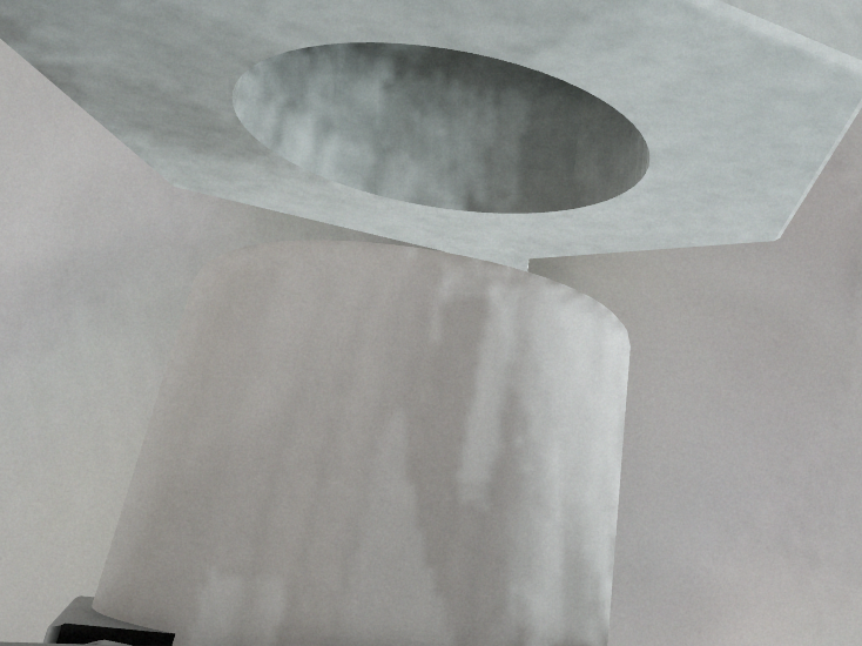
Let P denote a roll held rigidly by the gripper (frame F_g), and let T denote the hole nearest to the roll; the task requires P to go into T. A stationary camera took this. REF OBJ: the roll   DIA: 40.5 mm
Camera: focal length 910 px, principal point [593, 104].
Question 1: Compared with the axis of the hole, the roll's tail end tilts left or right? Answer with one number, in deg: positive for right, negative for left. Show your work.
Leading end at [420, 309]
20 mm back along its center line: [377, 539]
If it were straight, that would be at [379, 539]
The difference has a component of 2.8 px left
At about 11.81 px/mm, that's 2.8 / 11.81 = 0.2 mm
Its tail end leans asin(0.2 / 20) = 1° that way, so its leading end points right
=> -1

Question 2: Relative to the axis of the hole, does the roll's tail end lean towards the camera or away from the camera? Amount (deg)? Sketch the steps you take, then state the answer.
If it were straight, the roll would be seen about 78° from end-on
It's seen about 76° from end-on
Its tail end leans 78 - 76 = 2° towards the camera, so its leading end points away from the camera
=> 2° towards

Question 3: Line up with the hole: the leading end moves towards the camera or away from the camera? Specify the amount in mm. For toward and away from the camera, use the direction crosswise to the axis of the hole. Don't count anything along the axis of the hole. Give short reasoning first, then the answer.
Leading end at [420, 309], hole at [445, 144]
Gap along the axis ≈ 17.1 mm
Pushed straight in, it lands at [449, 145]
Its miss has a component of 0.0 px towards the camera
Scale that way ≈ 3.58 px/mm
Offset = 0.0 / 3.58 = 0.0 mm
=> 0.0 mm
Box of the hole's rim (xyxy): [232, 42, 648, 213]
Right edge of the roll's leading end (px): [624, 339]
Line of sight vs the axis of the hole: 68°
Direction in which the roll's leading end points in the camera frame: [0.10, -0.88, 0.47]
